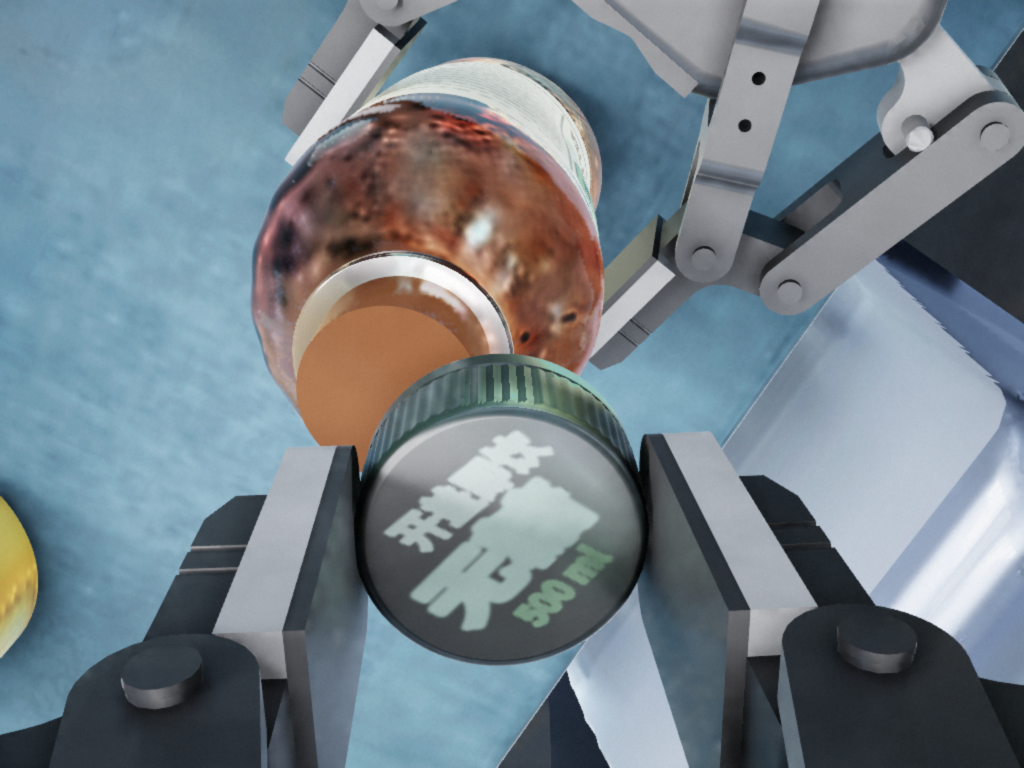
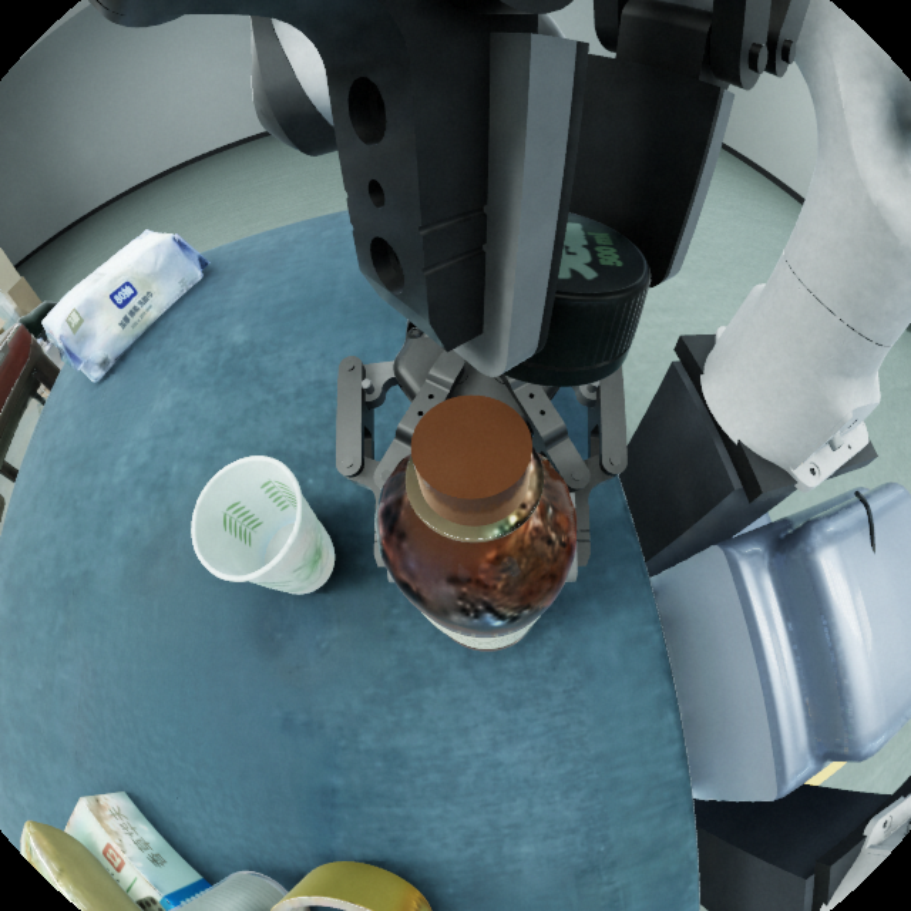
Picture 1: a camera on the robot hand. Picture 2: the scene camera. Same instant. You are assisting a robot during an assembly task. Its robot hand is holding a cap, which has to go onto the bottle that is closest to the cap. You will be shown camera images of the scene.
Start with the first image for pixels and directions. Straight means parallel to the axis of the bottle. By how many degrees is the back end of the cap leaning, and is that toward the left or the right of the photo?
3°, toward the right.
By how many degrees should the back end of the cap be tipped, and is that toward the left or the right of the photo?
3°, toward the left.
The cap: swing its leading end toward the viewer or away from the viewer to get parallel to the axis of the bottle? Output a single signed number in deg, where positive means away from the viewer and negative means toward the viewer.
-2
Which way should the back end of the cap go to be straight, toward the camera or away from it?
Away from the camera, by 2°.
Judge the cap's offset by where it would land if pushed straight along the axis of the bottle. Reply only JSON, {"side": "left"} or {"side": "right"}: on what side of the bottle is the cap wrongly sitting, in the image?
{"side": "right"}
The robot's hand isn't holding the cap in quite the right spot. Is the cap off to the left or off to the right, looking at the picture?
It's off to the right.
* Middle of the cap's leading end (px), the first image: [499, 479]
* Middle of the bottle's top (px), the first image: [388, 394]
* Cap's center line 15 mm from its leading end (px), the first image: [505, 542]
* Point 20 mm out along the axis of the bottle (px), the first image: [368, 456]
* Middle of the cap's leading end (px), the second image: [543, 323]
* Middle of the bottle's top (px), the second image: [471, 442]
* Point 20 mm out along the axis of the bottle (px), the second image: [469, 378]
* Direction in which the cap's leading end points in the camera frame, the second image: [0.01, 0.55, 0.84]
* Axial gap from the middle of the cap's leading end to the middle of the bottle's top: 24 mm
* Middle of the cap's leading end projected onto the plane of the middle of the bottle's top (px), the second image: [530, 407]
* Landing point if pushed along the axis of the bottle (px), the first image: [503, 401]
